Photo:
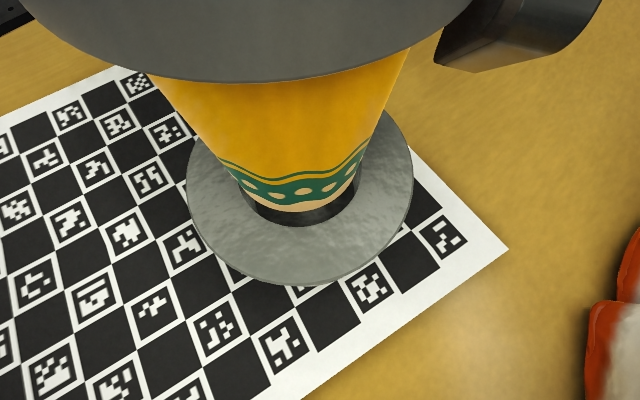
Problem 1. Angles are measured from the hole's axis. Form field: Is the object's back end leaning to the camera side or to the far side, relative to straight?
The back end leans 3° to the far side.

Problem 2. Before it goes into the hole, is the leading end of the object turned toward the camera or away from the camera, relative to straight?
toward

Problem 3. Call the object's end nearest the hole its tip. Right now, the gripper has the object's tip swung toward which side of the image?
Left

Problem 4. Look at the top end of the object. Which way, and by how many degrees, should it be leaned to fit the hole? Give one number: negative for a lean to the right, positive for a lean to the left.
+2°

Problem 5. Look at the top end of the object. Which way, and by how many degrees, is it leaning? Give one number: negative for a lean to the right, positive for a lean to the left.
-2°
